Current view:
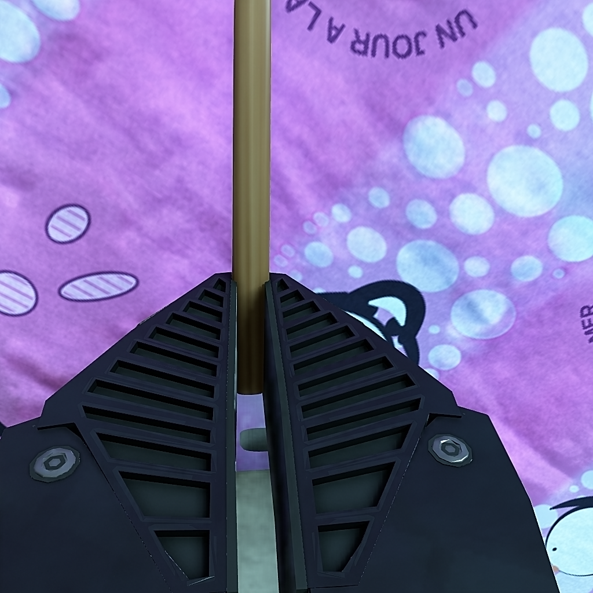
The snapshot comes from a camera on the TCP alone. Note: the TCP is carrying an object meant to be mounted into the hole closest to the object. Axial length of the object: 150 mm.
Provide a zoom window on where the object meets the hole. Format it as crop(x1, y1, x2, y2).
crop(140, 250, 340, 450)
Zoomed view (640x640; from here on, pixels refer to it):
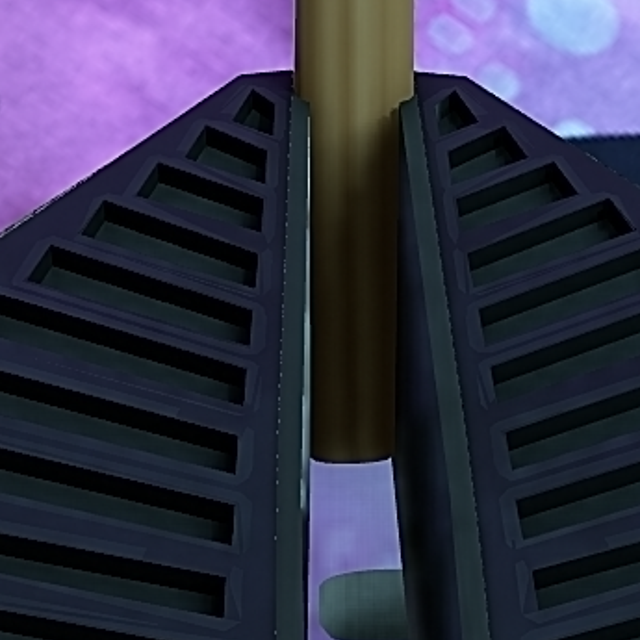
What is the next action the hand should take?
Tilt the object's back end 4 degrees nearer to the camera, pivoting on its leading end. Move the object 2.9 mm to the right. Then push it straight in.
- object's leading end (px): [351, 452]
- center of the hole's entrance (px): [392, 605]
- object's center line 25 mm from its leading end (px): [353, 97]
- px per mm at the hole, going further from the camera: 9.5
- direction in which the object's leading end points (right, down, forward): [-0.04, 0.93, 0.36]
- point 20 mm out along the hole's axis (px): [396, 360]
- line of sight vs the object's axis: 59 degrees
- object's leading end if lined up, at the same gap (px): [395, 455]
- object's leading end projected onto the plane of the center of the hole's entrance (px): [350, 602]
